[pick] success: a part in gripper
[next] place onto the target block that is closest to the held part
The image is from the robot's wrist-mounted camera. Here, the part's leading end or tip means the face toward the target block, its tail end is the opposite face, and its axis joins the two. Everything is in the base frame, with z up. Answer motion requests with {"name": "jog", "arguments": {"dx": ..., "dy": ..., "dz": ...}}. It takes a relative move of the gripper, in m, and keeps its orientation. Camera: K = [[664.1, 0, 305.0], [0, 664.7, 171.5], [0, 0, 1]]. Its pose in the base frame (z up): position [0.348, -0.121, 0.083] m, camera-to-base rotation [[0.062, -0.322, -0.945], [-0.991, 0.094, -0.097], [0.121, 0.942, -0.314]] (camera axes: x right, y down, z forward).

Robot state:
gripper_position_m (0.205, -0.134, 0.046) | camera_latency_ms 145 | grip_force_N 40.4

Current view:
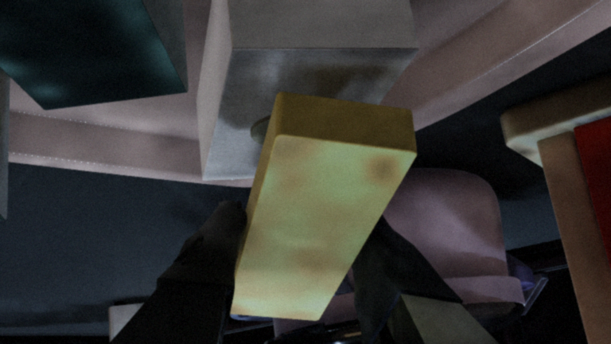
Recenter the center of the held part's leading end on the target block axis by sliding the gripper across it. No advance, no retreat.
{"name": "jog", "arguments": {"dx": 0.002, "dy": 0.000, "dz": 0.000}}
